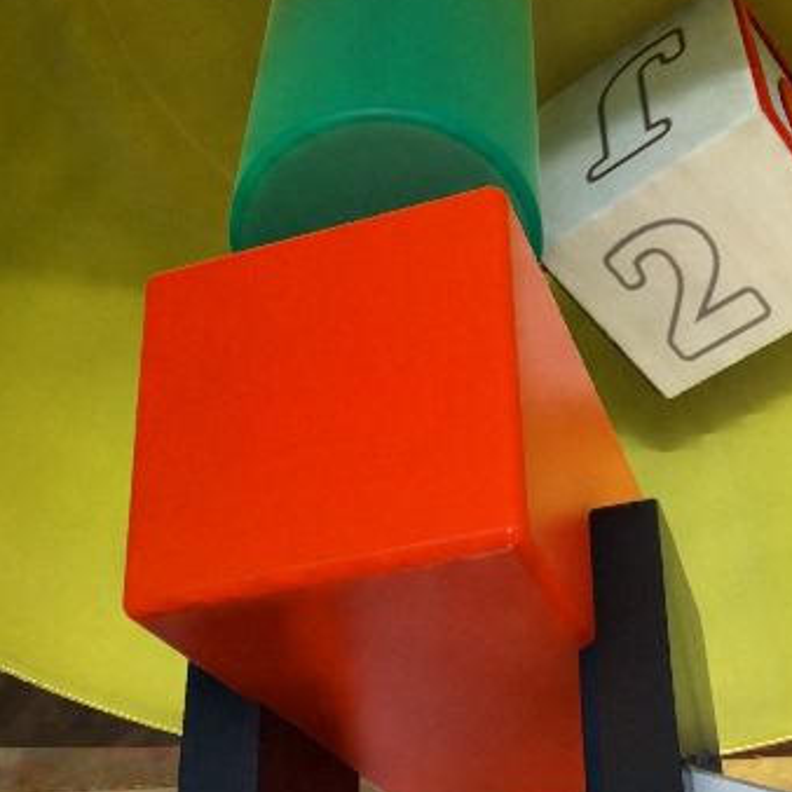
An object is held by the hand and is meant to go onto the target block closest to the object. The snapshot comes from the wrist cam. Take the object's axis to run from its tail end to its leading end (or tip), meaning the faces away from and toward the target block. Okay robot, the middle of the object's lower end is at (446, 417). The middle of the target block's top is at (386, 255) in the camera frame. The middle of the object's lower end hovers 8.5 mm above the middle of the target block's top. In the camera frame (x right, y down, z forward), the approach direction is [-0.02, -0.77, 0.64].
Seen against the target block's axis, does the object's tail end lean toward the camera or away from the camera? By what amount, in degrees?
away, 15°

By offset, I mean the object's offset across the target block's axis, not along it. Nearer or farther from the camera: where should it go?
nearer

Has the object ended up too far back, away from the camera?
Yes

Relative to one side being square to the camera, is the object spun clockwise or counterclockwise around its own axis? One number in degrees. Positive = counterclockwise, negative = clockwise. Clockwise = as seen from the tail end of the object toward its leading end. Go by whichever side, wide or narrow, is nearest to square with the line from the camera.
17

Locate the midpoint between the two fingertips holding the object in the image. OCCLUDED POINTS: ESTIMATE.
(459, 589)

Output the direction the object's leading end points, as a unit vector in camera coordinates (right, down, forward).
[-0.06, -0.91, 0.42]

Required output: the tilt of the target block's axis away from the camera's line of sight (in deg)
37°

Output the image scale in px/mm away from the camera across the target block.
9.1

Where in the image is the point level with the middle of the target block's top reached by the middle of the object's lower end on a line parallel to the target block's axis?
(447, 356)

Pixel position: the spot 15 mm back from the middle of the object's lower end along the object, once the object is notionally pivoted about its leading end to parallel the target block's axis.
(445, 538)
